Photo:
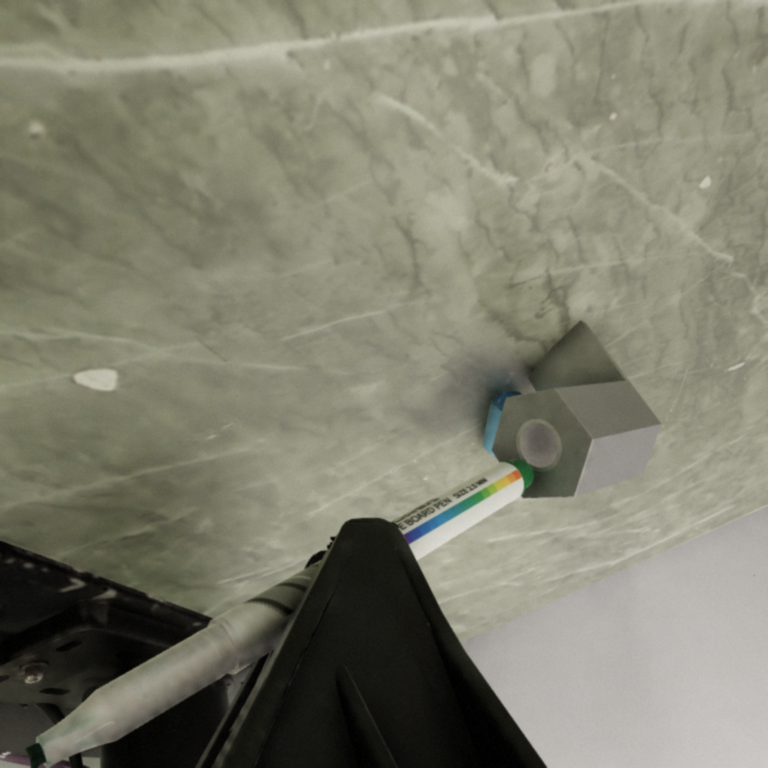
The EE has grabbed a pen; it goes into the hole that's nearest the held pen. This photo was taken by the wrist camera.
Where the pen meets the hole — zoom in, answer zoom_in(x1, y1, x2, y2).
zoom_in(430, 360, 640, 570)
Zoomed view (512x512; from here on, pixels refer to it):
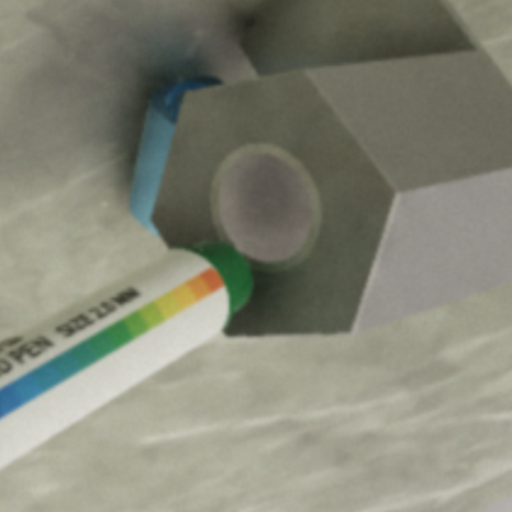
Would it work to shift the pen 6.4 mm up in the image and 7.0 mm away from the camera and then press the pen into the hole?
No. That move goes the wrong way. Tilt the pen's back end 9° up in the image, pivoting on its leading end. Shift the pen 6.4 mm up in the image and 7.0 mm toward the camera. Then guide it straight in.
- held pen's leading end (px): [221, 274]
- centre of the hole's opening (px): [264, 207]
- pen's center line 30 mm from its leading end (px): [72, 361]
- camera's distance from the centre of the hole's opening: 18.0 cm
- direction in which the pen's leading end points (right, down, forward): [0.68, -0.20, 0.70]
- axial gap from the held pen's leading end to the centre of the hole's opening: 1.9 mm
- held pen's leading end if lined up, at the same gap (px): [254, 210]
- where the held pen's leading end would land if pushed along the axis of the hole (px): [231, 272]
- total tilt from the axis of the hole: 9°
